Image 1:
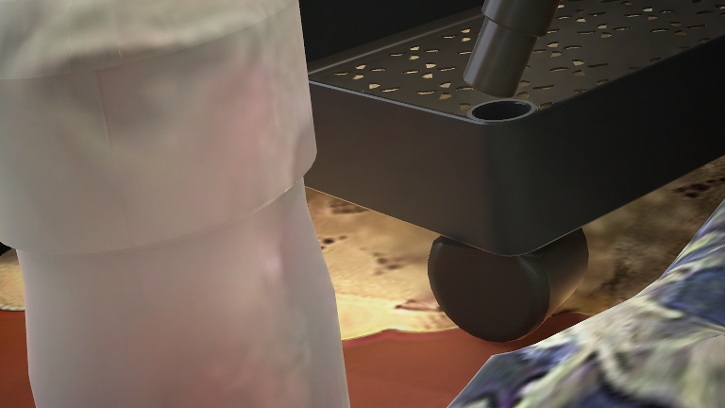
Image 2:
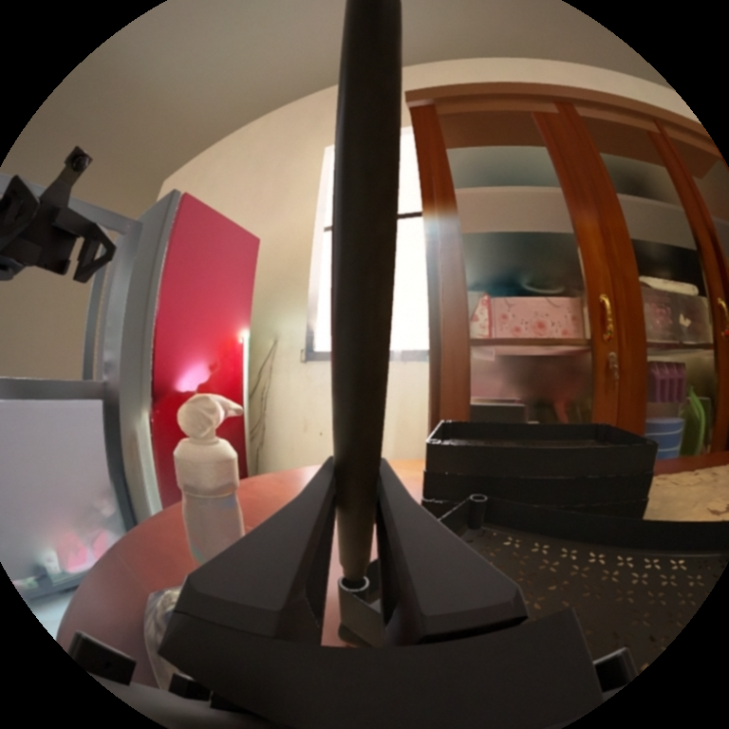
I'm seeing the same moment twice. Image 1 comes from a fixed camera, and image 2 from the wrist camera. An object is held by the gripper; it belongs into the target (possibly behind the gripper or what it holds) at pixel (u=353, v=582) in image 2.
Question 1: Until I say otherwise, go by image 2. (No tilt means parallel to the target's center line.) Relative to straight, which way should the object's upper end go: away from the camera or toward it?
Its upper end should go away from the camera.

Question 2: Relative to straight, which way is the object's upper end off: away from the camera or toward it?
Its upper end is off toward the camera.

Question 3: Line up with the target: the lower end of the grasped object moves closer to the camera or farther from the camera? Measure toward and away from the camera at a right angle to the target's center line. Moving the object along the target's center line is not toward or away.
Closer

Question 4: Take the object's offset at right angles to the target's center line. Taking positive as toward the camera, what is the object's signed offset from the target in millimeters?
-3 mm
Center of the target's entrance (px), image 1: (501, 110)
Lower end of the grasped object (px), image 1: (488, 87)
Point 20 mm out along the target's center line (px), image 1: (494, 31)
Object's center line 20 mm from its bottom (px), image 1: (518, 11)
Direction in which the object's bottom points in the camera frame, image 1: [-0.32, 0.86, 0.39]
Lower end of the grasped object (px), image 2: (354, 571)
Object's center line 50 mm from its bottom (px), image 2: (355, 527)
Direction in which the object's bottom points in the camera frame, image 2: [-0.03, 0.91, 0.40]
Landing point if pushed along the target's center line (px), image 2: (354, 579)
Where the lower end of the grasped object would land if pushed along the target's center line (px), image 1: (490, 111)
